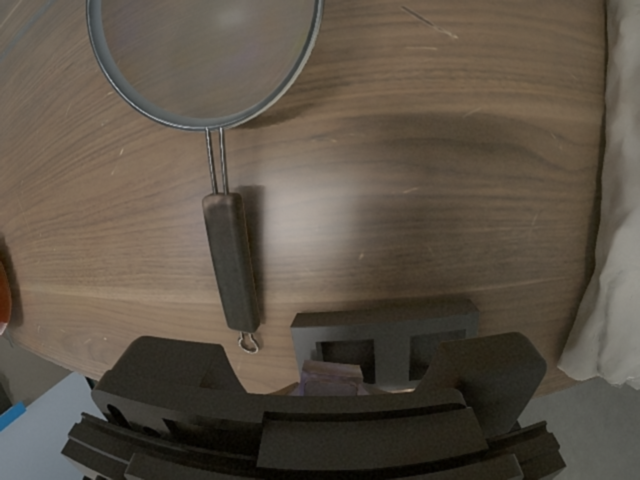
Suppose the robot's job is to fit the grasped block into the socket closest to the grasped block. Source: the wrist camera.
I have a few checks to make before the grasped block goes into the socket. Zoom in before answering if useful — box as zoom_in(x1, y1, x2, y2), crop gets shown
zoom_in(240, 300, 420, 480)
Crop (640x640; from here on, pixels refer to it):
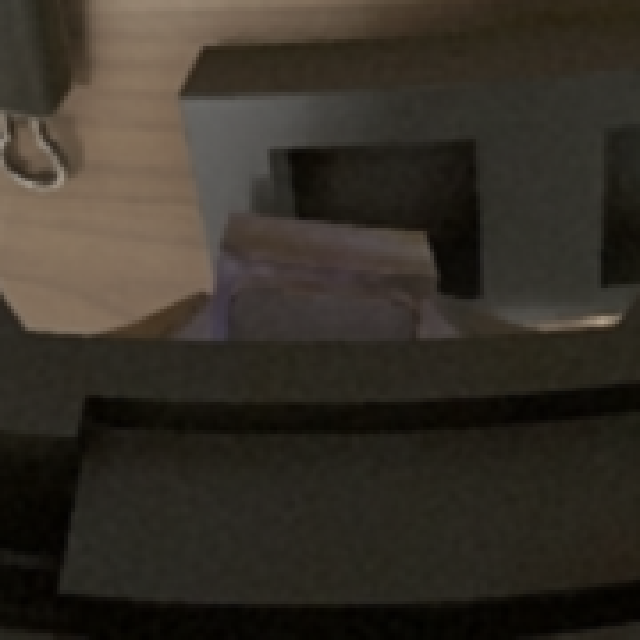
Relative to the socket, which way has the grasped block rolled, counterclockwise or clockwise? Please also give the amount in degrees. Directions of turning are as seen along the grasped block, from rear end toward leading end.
13 deg clockwise
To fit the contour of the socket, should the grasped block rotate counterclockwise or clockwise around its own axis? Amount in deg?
13 deg counterclockwise
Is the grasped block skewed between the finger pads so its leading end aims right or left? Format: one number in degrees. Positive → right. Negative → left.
0
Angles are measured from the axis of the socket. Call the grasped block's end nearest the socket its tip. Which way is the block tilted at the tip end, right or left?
Left
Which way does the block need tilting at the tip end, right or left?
Right
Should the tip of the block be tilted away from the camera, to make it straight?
No
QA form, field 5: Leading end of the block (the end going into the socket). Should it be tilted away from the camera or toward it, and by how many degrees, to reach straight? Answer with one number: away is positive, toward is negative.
-17°
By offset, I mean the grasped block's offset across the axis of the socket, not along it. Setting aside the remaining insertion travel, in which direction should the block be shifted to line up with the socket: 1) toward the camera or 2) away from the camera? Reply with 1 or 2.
1
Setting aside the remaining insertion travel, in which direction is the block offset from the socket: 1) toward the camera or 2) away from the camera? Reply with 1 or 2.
2
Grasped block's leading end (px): [314, 309]
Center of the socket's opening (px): [379, 227]
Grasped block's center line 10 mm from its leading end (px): [314, 335]
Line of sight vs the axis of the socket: 37 deg
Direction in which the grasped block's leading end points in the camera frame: [0.02, 0.08, 1.00]
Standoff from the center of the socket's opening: 10.6 mm
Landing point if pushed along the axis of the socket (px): [321, 270]
